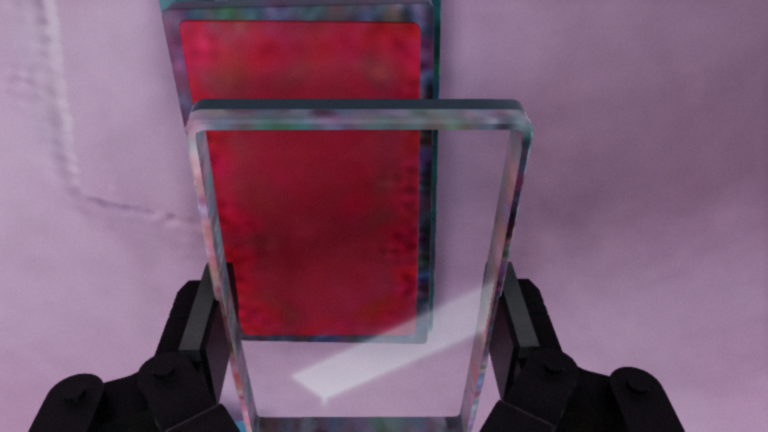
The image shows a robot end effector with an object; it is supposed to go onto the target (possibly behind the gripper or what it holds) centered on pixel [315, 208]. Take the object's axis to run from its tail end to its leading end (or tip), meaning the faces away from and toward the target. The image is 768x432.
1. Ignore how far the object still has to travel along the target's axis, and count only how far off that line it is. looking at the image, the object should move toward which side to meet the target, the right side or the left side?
the left side

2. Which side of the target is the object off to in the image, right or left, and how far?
Right, 16.3 mm

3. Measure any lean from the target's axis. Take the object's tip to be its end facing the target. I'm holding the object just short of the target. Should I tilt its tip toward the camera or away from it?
Away from the camera.

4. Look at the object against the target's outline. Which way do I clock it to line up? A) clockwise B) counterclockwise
B

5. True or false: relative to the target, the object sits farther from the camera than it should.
True

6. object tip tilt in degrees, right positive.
-4

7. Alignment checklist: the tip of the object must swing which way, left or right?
right
